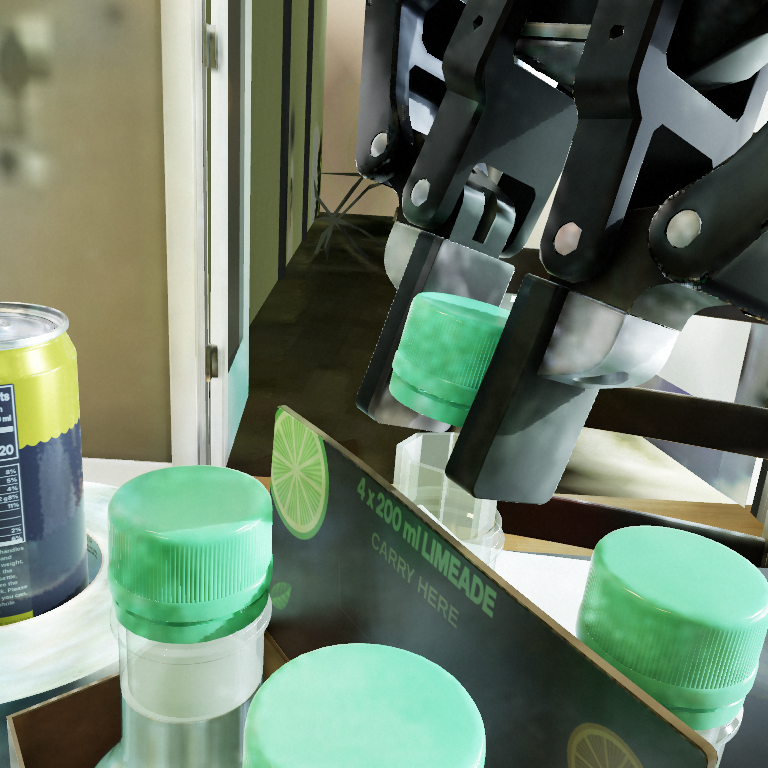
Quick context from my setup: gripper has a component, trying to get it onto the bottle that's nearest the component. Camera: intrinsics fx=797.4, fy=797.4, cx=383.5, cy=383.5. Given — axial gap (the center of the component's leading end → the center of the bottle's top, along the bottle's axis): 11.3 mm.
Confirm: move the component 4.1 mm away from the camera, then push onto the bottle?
No. Tilt the component's top 10° left and 4° toward the camera, pivoting on its lower end. Then make that move, and guide it straight on.
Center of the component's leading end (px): [453, 405]
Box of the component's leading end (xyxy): [388, 380, 517, 433]
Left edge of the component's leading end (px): [388, 386]
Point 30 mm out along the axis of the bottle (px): [465, 302]
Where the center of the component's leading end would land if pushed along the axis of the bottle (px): [447, 459]
